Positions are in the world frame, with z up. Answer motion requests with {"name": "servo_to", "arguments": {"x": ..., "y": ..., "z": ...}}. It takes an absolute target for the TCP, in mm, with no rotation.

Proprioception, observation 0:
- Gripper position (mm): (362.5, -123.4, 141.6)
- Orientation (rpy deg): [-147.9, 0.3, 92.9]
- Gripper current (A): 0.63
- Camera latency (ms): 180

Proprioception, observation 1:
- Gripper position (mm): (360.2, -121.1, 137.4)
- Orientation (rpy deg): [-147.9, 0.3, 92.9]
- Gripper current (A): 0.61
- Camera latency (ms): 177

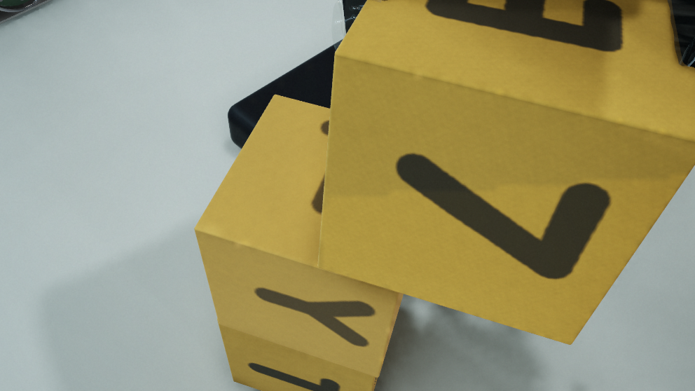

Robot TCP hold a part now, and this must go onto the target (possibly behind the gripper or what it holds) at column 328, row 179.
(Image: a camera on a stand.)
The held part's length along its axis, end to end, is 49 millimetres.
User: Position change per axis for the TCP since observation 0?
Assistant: (-2.3, 2.3, -4.2)

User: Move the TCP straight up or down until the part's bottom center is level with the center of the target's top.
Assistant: {"name": "servo_to", "arguments": {"x": 360.2, "y": -121.1, "z": 127.2}}
